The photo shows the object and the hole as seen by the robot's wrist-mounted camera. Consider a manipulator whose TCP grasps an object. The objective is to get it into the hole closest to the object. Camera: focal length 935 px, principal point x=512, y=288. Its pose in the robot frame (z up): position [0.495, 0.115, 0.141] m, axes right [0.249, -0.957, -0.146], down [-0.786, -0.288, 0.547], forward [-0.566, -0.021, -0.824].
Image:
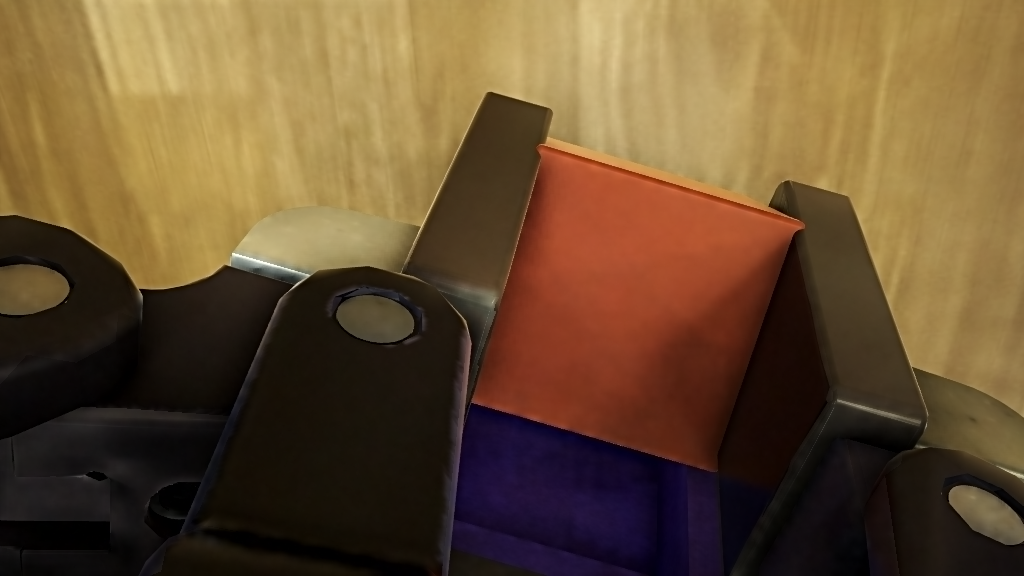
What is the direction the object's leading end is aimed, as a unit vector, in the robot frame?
[-0.92, -0.01, 0.39]

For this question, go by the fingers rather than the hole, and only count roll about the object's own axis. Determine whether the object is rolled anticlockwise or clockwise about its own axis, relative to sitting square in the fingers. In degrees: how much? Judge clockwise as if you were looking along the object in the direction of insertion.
anticlockwise, 1 deg

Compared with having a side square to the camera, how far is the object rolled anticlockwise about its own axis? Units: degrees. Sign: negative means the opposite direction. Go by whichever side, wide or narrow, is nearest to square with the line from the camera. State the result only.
8

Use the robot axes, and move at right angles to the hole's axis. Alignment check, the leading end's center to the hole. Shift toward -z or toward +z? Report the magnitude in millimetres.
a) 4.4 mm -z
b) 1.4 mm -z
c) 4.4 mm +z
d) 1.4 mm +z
b

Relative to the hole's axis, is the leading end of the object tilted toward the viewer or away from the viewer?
toward

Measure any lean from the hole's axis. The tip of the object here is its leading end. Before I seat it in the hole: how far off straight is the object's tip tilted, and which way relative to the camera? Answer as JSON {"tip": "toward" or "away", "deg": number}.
{"tip": "toward", "deg": 23}

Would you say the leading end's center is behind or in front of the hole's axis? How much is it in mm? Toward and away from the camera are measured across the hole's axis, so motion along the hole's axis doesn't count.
in front, 1.4 mm

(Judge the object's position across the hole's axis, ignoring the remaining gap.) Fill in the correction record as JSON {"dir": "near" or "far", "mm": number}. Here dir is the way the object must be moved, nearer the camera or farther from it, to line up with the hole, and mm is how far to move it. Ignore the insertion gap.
{"dir": "far", "mm": 1.4}

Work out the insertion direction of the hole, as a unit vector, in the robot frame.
[-1.00, 0.00, 0.00]

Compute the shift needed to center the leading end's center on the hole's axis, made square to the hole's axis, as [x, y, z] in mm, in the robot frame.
[0.0, 0.0, -1.4]
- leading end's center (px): x=584, y=397
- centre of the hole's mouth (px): x=562, y=445
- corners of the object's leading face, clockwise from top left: x=478, y=335, x=679, y=393, x=718, y=475, x=461, y=401
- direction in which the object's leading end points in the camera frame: [-0.28, 0.94, 0.20]
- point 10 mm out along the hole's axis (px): x=588, y=381
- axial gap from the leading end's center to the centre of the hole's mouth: 8.9 mm
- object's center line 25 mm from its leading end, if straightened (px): x=662, y=203
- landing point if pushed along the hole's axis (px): x=561, y=453
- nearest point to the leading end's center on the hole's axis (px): x=585, y=388
